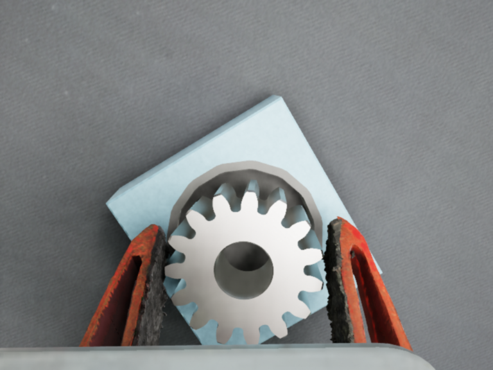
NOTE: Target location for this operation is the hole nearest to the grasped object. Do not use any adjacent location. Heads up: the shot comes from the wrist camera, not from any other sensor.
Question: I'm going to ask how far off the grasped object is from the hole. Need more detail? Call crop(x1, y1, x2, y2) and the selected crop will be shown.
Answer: crop(110, 120, 340, 350)
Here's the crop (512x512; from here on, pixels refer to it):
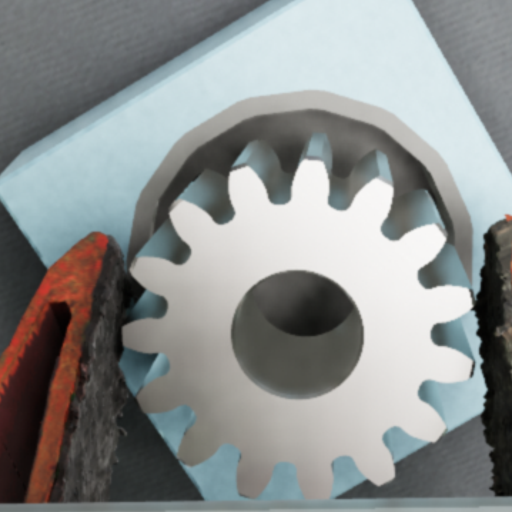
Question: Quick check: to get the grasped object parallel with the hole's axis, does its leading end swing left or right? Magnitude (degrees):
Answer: 4.6° left
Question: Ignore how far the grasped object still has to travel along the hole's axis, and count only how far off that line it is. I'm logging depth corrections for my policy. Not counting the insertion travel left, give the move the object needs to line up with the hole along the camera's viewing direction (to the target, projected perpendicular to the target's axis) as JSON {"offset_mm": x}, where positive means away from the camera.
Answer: {"offset_mm": -1.0}
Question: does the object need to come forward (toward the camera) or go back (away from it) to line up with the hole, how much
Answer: forward, 1.0 mm
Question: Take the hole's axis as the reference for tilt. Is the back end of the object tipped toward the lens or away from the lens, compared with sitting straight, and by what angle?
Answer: Toward the lens, 5.2°
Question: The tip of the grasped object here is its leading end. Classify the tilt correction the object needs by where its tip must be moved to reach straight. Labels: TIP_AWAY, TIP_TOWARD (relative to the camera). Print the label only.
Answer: TIP_TOWARD
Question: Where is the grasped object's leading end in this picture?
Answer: (305, 283)
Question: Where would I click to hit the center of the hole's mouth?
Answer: (301, 262)
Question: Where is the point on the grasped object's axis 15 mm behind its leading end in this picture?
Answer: (301, 312)
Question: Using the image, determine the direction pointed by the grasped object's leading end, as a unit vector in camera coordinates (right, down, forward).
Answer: [0.04, -0.12, 0.99]
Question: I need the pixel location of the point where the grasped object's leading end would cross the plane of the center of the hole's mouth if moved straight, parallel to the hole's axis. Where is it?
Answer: (303, 269)
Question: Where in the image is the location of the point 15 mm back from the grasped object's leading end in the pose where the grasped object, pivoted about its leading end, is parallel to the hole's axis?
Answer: (312, 320)
